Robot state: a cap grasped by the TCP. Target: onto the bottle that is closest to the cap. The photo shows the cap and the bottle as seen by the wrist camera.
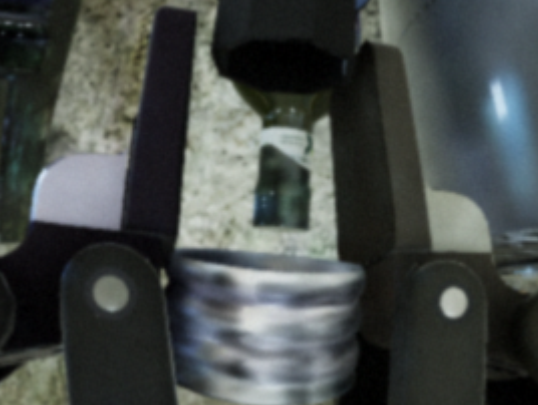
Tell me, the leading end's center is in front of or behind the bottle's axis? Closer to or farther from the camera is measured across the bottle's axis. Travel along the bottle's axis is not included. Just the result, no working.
behind

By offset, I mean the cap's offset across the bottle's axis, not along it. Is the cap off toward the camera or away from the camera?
away from the camera

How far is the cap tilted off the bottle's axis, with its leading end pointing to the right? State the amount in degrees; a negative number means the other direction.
1

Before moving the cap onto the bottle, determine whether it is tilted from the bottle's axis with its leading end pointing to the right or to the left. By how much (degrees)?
right, 1°

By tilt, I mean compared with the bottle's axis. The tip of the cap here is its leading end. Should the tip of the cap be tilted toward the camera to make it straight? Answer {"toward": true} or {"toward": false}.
{"toward": false}

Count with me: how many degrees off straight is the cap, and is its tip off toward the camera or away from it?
8 degrees, toward the camera.

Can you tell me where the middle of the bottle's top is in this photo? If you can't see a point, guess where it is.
[283, 68]

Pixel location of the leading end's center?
[266, 260]

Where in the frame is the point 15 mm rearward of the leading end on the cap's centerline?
[257, 355]

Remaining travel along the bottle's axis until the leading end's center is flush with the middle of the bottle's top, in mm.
30.5 mm

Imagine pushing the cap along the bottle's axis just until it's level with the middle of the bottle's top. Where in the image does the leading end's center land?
[281, 72]

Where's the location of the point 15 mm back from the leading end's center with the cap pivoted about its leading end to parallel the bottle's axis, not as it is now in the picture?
[258, 357]
